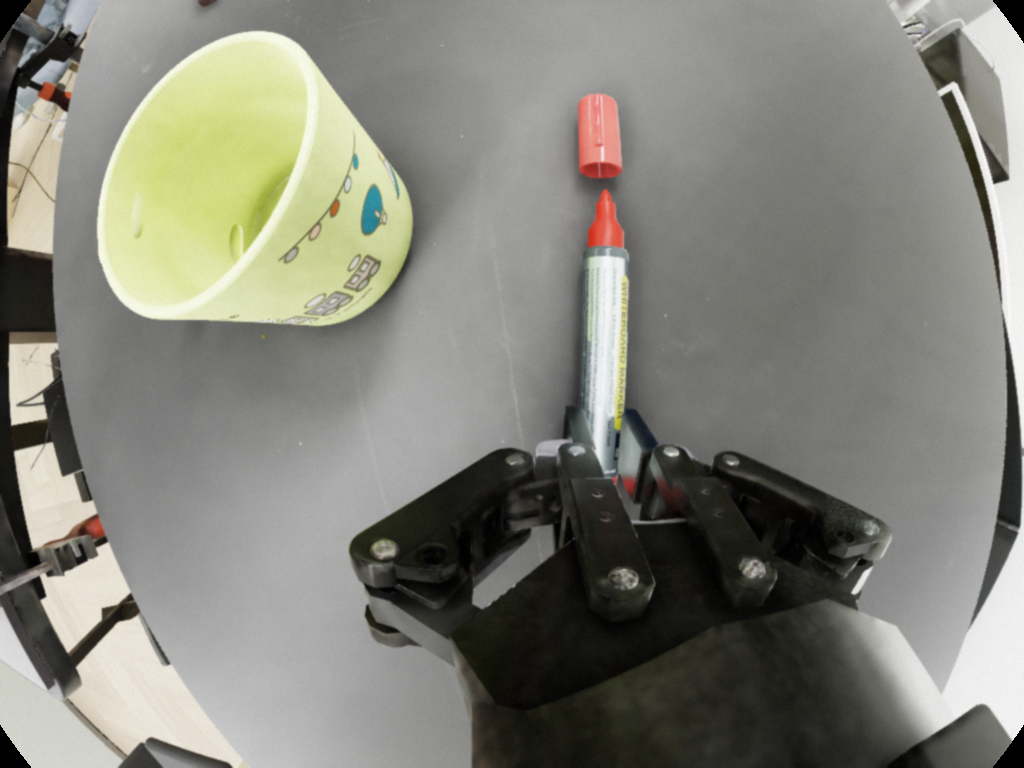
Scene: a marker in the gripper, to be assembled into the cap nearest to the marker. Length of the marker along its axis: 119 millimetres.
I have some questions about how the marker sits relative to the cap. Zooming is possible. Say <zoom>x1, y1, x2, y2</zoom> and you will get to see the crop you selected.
<zoom>550, 150, 690, 290</zoom>
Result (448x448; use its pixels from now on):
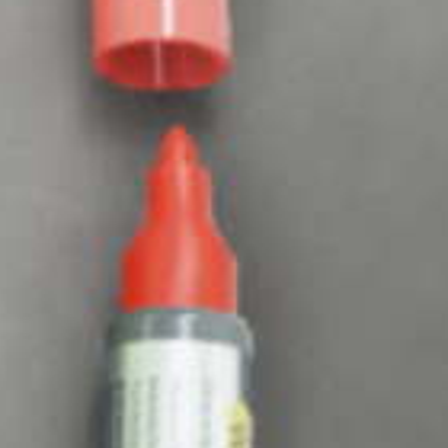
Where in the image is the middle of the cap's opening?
(161, 65)
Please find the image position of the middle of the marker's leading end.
(177, 126)
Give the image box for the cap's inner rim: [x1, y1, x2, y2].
[103, 42, 219, 87]
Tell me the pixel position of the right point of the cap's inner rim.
(220, 66)
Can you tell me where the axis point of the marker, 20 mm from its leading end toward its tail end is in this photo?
(178, 274)
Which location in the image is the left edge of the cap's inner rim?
(103, 66)
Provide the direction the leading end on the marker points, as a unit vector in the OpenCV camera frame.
[0.03, -1.00, -0.07]
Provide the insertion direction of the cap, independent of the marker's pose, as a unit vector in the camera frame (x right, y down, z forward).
[0.02, -1.00, -0.09]
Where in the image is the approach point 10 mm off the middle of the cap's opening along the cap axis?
(163, 135)
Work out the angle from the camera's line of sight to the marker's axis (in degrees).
67.7
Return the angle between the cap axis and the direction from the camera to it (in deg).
66.4
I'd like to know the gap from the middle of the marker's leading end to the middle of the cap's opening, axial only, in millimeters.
10
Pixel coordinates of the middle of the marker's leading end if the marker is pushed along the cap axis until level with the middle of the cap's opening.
(175, 58)
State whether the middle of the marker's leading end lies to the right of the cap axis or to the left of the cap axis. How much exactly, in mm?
2 mm right
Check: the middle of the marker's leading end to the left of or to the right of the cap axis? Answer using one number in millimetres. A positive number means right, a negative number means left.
2
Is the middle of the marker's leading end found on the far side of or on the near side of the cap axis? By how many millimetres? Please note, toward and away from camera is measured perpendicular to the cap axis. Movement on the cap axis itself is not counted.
3 mm to the near side
